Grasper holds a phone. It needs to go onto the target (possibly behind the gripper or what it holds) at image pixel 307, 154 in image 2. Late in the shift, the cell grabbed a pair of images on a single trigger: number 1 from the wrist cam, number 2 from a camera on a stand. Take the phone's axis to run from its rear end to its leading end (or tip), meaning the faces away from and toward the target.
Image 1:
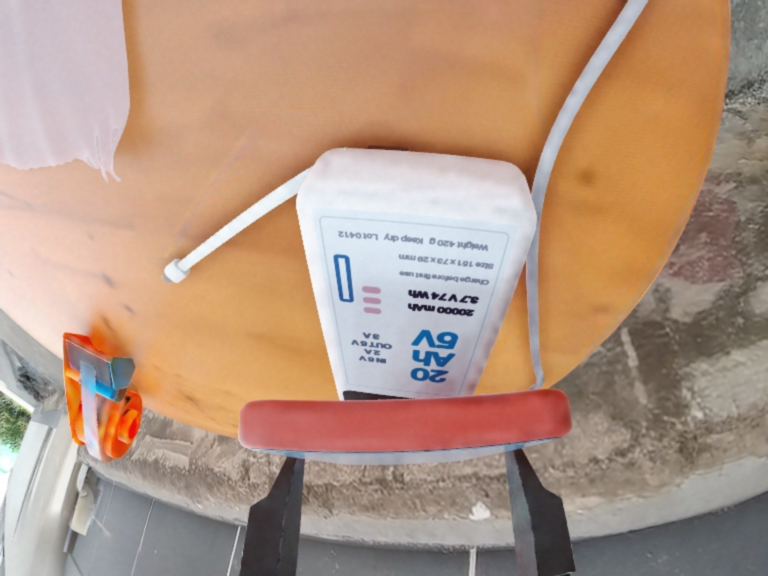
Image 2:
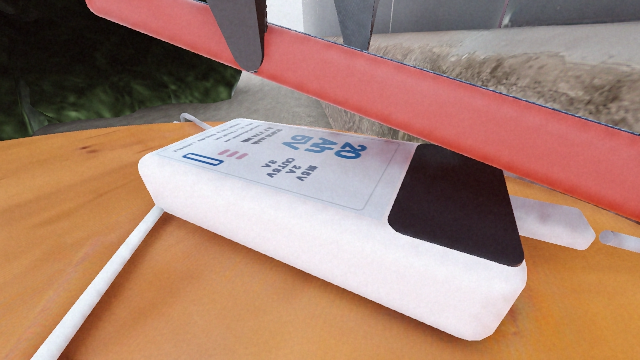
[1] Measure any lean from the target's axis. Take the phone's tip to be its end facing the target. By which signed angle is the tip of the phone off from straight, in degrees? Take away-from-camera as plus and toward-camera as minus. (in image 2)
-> -2°
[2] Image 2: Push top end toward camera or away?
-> toward
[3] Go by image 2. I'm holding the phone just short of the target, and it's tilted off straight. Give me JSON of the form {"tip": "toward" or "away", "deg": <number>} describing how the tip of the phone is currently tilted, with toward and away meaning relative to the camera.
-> {"tip": "toward", "deg": 2}
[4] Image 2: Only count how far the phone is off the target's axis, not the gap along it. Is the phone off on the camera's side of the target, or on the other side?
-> the camera's side
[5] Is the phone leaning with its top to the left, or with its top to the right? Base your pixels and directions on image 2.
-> Top to the right
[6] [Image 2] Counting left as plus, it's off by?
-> -21 mm
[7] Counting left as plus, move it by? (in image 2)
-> 21 mm
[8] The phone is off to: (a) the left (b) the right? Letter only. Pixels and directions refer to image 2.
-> b
